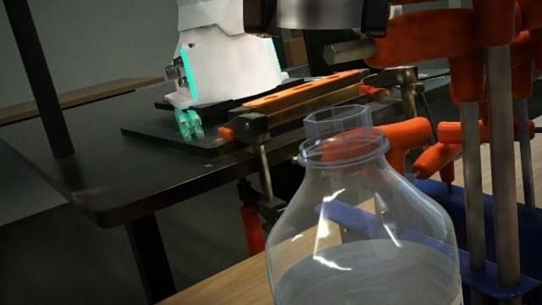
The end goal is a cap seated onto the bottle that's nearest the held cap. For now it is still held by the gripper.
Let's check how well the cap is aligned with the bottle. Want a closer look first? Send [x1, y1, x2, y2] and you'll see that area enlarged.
[240, 0, 460, 220]
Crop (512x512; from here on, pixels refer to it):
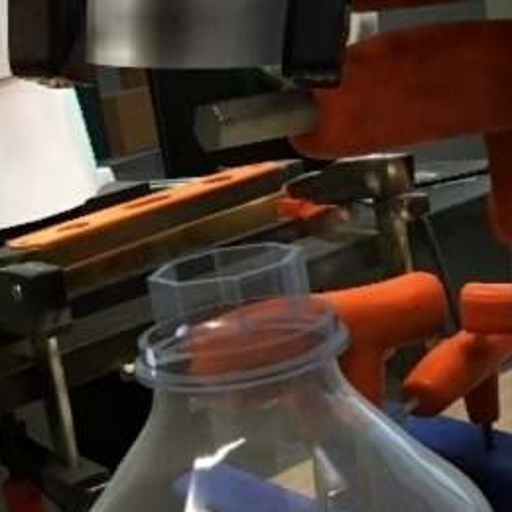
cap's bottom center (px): (184, 61)
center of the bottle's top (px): (224, 263)
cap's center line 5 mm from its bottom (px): (185, 22)
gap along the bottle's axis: 27.7 mm
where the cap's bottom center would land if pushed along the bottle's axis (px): (220, 262)
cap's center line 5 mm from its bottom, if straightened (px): (177, 22)

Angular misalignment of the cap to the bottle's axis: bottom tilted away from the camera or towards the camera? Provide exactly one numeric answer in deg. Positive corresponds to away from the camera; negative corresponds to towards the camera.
1

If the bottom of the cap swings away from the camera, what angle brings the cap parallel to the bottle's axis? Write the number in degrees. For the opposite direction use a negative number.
-1

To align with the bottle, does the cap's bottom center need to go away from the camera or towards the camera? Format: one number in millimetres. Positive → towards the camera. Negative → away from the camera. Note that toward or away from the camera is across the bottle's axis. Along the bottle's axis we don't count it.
0.6

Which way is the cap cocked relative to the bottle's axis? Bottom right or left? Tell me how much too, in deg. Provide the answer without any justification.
12 deg left
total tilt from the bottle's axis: 12 deg
